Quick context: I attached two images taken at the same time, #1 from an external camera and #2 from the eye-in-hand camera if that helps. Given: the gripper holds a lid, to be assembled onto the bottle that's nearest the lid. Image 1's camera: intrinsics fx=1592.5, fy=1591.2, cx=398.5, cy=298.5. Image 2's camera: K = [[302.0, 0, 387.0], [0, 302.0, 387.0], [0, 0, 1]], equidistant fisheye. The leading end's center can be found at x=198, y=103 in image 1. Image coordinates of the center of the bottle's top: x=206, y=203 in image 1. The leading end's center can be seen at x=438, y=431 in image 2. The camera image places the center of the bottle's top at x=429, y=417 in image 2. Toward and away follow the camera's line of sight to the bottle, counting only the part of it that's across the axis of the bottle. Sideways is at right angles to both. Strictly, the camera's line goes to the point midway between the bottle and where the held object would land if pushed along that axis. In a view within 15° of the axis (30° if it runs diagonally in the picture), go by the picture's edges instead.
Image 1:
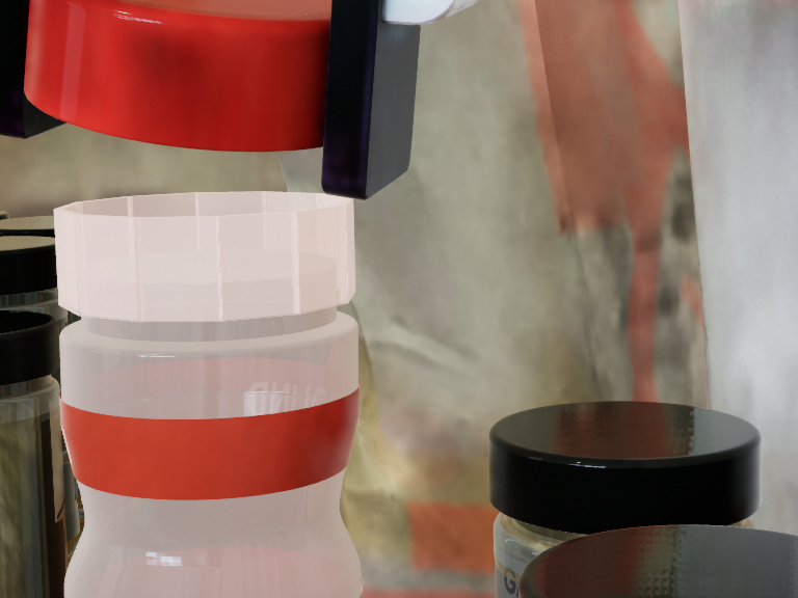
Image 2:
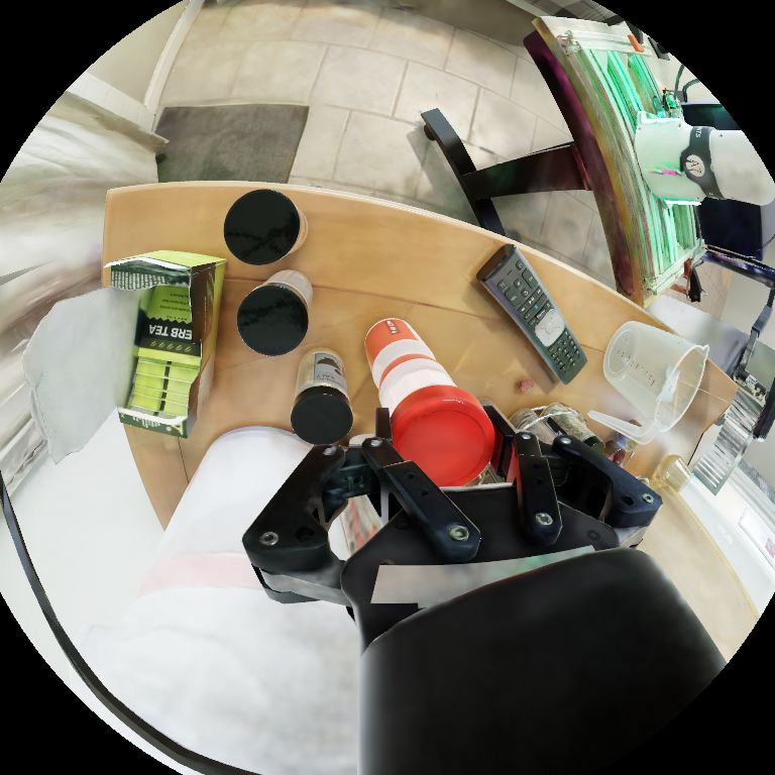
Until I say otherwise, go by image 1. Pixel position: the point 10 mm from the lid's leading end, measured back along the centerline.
x=204, y=42
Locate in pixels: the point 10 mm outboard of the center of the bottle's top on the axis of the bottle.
x=203, y=141
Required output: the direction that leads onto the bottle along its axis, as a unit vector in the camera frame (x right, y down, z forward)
[0.02, 0.99, 0.15]
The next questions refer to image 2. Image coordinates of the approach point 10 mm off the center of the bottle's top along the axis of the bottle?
x=434, y=427
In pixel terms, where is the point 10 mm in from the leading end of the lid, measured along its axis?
x=440, y=440
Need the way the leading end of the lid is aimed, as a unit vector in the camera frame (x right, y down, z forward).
[0.02, -0.34, 0.94]
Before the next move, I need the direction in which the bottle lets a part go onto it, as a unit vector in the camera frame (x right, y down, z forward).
[-0.19, -0.48, 0.86]
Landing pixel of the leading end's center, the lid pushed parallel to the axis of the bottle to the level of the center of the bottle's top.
x=429, y=415
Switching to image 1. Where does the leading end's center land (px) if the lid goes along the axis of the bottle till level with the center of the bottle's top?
x=202, y=204
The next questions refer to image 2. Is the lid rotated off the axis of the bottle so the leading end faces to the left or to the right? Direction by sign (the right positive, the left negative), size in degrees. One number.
6
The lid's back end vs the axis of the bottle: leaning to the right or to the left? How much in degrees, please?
Left, 6°
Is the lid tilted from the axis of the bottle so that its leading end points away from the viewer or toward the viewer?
Away
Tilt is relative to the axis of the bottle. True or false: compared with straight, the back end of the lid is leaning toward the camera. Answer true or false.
true
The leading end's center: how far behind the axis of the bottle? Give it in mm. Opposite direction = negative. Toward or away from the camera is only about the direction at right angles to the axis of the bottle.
-2
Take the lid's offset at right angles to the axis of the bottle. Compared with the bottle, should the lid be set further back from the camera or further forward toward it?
Further back
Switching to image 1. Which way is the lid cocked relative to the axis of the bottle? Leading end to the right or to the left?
Left
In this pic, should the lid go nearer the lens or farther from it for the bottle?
Farther
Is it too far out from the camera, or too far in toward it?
Too far in toward the camera, 2 mm.
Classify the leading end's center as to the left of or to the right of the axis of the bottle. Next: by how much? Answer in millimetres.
Left, 1 mm
